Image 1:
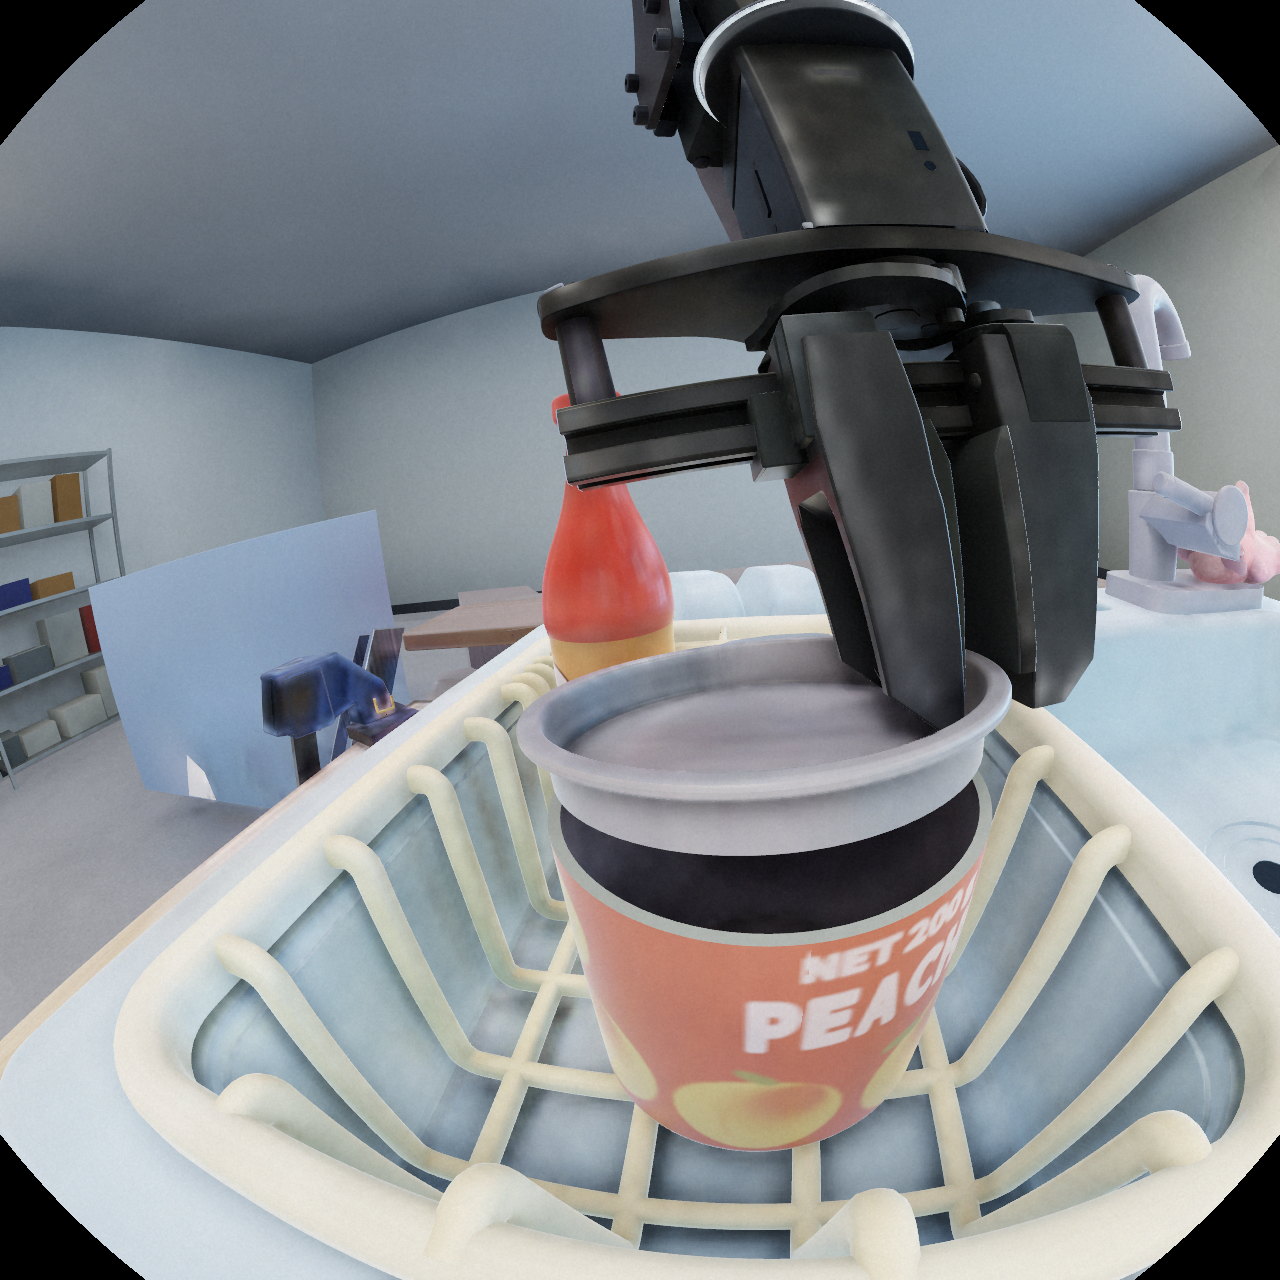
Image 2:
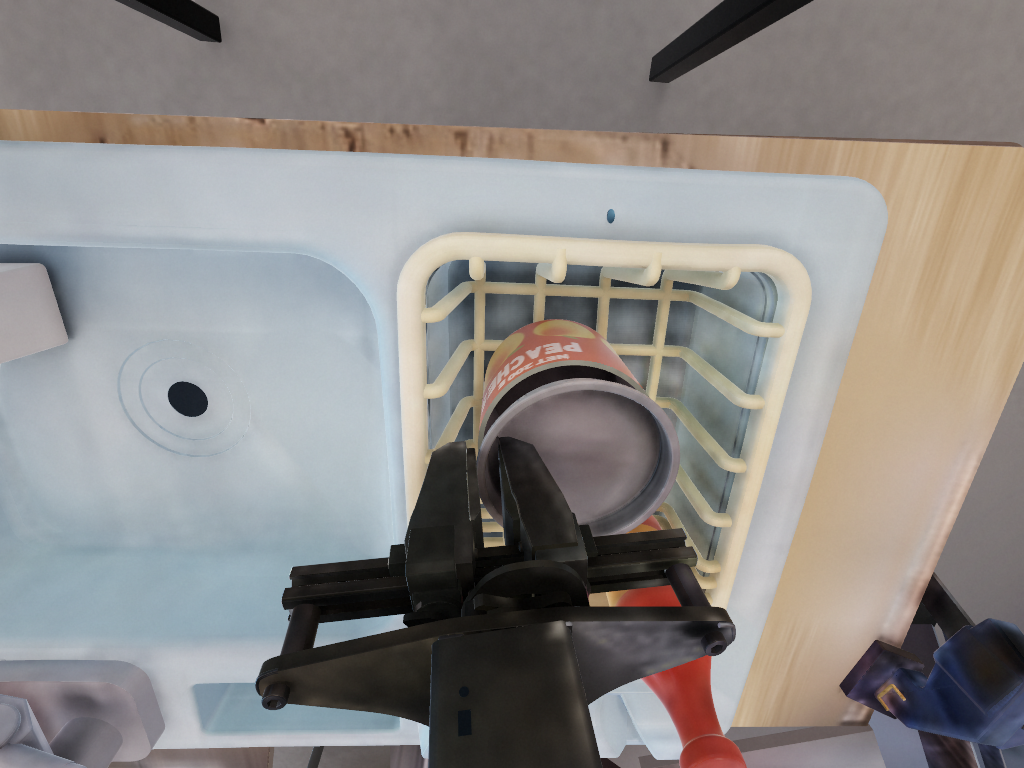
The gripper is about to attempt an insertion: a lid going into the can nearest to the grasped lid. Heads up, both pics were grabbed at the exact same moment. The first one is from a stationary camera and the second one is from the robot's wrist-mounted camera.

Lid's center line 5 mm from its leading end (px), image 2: [576, 465]
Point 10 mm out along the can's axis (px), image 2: [573, 461]
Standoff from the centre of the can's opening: 6.9 mm
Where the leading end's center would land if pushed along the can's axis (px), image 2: [571, 446]
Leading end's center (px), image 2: [573, 456]
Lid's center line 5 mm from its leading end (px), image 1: [763, 707]
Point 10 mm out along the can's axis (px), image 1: [769, 721]
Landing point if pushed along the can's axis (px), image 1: [766, 785]
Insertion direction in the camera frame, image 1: [0.10, 0.96, 0.25]
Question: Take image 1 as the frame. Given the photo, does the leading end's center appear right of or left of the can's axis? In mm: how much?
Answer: Left, 0.5 mm
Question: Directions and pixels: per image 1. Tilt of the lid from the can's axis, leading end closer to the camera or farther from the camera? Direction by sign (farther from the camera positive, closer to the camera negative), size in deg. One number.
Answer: -5.6
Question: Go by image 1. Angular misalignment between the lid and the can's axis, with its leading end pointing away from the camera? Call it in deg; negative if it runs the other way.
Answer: -5.6
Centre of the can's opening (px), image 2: [569, 446]
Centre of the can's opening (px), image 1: [770, 785]
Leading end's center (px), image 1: [766, 742]
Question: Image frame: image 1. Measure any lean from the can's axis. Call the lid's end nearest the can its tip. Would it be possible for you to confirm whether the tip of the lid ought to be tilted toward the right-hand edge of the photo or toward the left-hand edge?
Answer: It ought to be tilted toward the left-hand edge.
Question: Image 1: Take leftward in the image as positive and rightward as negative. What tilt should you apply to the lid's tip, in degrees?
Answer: 2.8°
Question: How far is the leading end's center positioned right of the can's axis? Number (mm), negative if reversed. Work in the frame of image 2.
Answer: 0.5
